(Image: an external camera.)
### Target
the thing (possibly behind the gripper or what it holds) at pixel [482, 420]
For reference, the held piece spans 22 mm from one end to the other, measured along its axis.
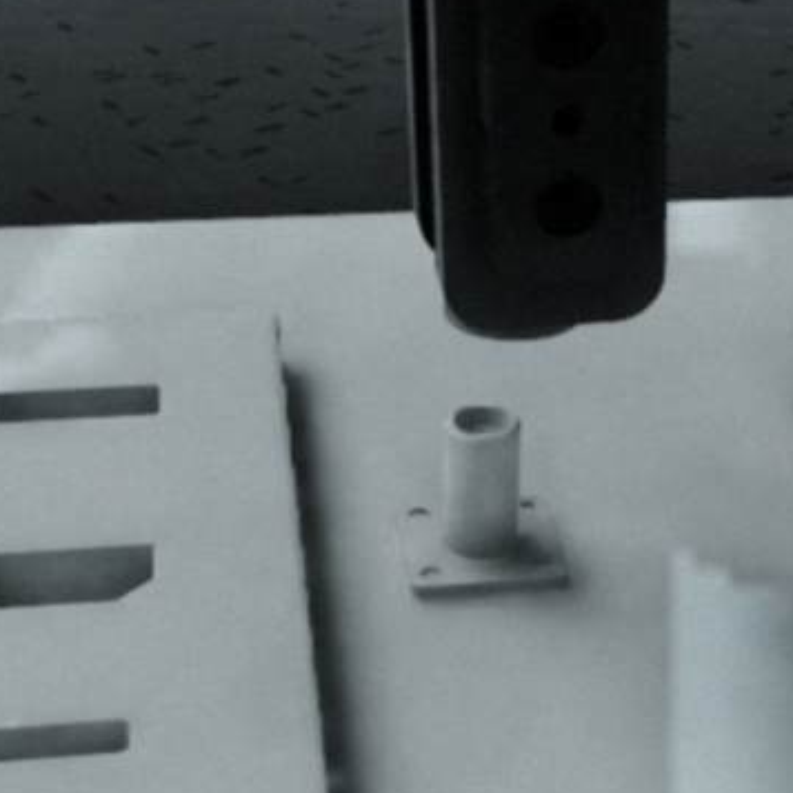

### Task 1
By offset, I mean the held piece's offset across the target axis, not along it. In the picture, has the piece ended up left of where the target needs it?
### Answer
No
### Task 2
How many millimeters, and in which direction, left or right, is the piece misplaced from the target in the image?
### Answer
3 mm, right
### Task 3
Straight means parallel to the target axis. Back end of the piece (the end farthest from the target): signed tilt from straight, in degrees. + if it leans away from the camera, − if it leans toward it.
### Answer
4°
